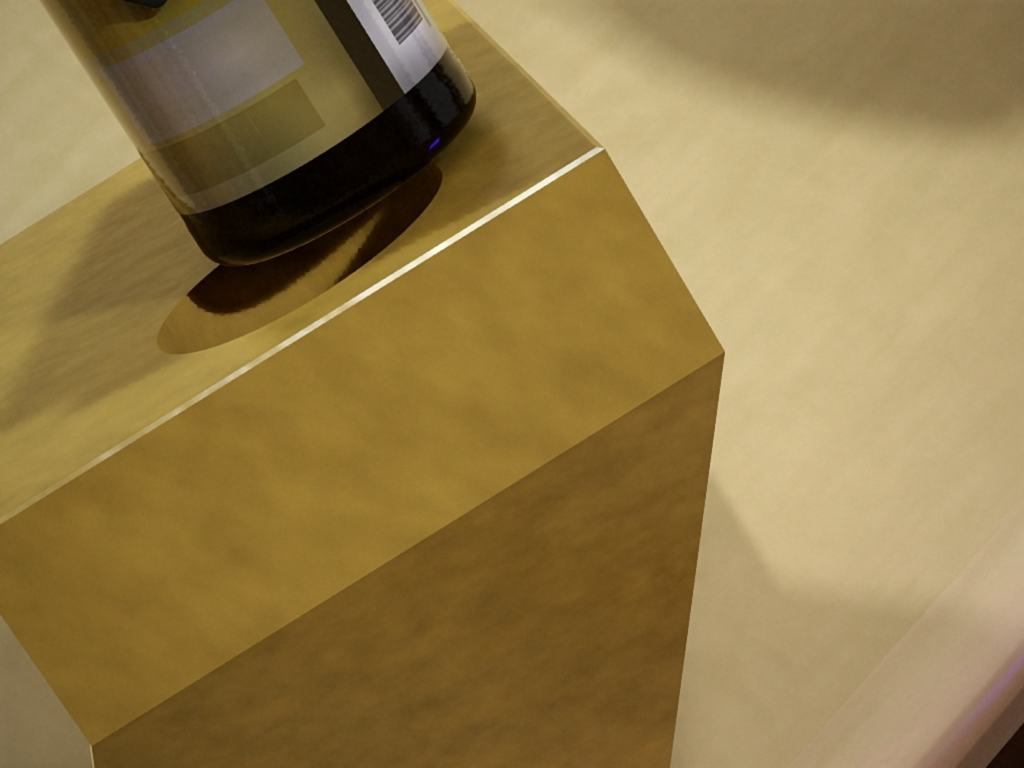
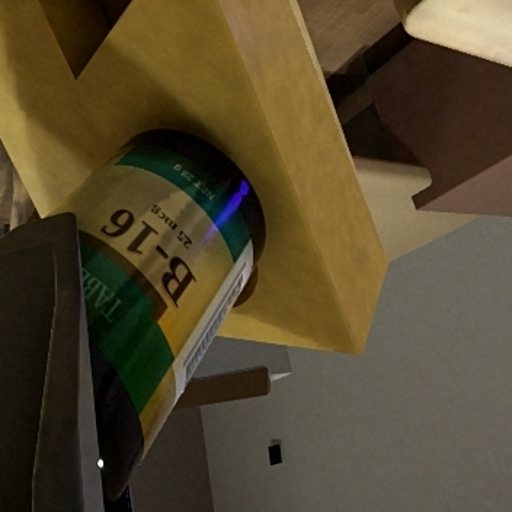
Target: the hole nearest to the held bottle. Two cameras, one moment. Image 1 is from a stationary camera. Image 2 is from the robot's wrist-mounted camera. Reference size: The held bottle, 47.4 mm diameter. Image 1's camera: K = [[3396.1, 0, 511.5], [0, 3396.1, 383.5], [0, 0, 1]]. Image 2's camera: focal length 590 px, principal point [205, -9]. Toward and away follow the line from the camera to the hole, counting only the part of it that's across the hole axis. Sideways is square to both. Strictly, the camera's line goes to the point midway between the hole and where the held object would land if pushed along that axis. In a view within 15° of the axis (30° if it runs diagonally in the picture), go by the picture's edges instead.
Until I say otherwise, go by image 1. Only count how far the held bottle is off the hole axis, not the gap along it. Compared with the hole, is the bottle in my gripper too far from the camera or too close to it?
It's too far from the camera.
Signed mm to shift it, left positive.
11.9 mm
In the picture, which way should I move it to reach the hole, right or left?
left
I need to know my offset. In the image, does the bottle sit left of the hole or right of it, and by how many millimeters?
Right of it, 11.9 mm
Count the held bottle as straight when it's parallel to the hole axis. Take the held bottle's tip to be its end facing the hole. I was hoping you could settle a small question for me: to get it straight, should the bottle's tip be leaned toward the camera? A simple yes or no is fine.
No
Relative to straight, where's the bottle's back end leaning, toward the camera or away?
It's leaning away from the camera.
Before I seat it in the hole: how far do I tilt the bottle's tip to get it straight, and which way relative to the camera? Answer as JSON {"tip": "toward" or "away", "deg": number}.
{"tip": "away", "deg": 2.1}
